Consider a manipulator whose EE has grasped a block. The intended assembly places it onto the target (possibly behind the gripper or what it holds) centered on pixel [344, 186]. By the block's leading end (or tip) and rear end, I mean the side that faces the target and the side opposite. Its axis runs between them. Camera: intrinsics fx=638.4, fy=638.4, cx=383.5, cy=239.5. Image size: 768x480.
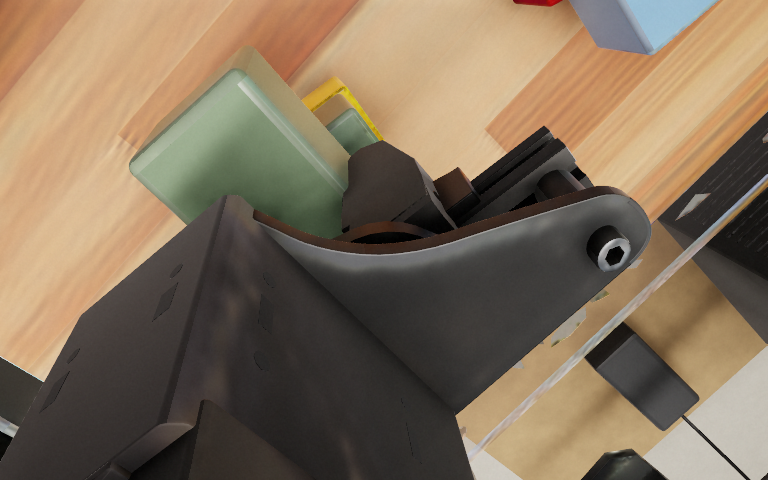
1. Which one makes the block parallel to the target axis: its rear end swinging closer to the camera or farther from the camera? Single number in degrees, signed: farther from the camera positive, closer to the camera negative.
-4
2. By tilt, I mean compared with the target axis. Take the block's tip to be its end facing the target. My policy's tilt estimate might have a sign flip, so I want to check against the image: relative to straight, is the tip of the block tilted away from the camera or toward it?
The tip is tilted toward the camera.
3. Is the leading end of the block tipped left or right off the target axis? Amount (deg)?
6 deg right
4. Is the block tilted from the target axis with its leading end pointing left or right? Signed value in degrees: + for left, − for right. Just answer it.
-6
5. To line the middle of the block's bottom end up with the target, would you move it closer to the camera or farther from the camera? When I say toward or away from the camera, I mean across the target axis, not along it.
Closer
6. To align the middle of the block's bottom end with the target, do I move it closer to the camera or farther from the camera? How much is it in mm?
4.1 mm closer
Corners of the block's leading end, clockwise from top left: [152, 127], [249, 40], [476, 296], [390, 357]
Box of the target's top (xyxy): [262, 104, 422, 261]
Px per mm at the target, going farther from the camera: 3.7
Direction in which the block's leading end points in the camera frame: [-0.09, -0.44, 0.89]
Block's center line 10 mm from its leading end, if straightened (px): [333, 232]
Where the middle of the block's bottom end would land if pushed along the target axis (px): [325, 209]
